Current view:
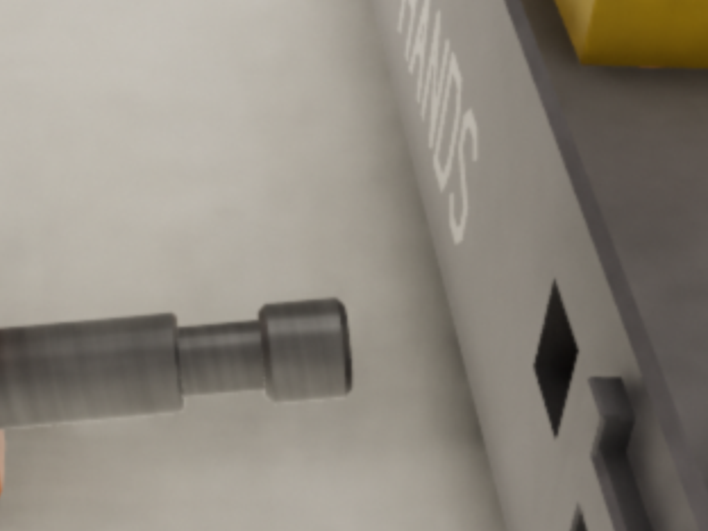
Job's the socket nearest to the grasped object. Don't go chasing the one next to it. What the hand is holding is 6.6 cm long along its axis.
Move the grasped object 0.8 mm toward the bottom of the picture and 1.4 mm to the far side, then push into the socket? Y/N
No. Swing the grasped object's back end 6° toward the top of the picture and 5° to the near side, pivoting on its leading end. Then make that move, and slide it straight in.
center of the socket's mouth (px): (555, 359)
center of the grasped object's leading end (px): (347, 347)
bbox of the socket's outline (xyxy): [534, 276, 578, 441]
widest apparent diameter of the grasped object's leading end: 101 px
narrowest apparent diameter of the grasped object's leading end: 7 px
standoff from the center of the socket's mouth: 17.1 mm
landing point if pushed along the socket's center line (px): (560, 348)
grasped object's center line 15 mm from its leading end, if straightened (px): (157, 345)
